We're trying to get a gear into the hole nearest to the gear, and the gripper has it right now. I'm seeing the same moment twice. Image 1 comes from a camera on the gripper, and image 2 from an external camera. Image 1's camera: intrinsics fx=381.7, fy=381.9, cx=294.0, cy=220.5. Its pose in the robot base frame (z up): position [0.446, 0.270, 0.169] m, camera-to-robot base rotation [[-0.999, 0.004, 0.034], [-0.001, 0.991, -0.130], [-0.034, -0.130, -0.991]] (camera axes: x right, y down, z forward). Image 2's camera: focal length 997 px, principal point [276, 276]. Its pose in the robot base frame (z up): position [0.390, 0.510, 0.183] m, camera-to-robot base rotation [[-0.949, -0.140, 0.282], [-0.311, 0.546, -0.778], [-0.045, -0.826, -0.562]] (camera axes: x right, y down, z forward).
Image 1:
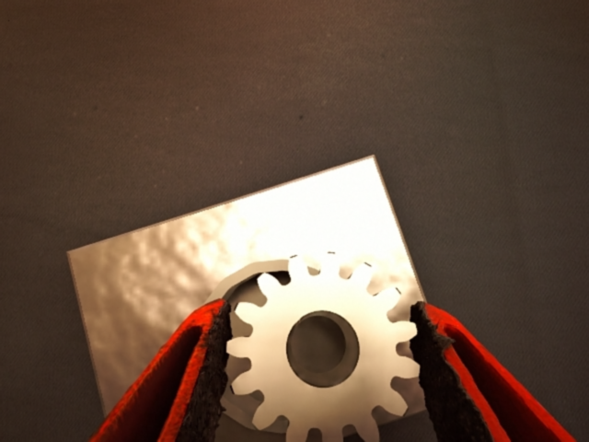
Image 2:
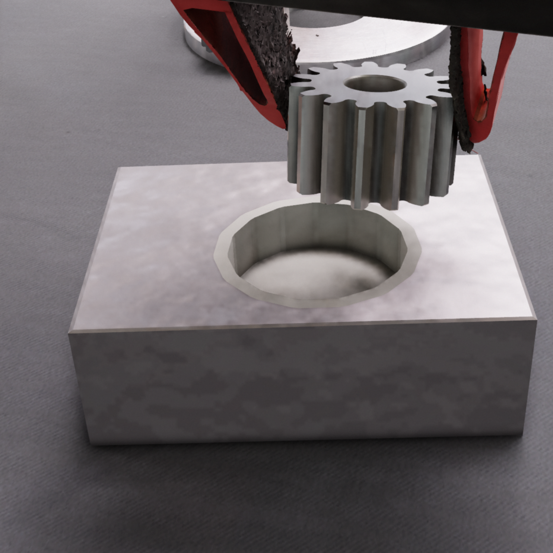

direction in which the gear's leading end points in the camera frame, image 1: [0.02, 0.27, 0.96]
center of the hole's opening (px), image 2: [317, 247]
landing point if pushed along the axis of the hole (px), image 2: [368, 246]
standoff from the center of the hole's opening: 20.5 mm
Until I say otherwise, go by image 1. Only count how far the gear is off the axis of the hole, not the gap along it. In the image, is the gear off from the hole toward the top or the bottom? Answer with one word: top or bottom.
top
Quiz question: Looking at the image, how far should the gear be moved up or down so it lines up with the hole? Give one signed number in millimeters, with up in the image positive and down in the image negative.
-3.8 mm
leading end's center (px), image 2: [369, 179]
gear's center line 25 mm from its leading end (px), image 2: [374, 84]
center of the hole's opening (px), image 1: [276, 343]
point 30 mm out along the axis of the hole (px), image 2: [314, 147]
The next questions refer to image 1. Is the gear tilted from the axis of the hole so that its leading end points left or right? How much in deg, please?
left, 1°
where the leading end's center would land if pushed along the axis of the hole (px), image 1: [316, 332]
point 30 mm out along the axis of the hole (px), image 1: [266, 365]
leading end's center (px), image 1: [318, 343]
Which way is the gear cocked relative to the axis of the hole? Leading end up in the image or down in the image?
down
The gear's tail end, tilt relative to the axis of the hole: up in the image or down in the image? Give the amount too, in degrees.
up, 8°
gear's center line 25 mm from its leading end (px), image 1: [322, 348]
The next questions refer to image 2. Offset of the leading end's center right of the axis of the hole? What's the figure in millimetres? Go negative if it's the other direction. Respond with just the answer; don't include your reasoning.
13.9
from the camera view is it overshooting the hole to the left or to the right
to the right
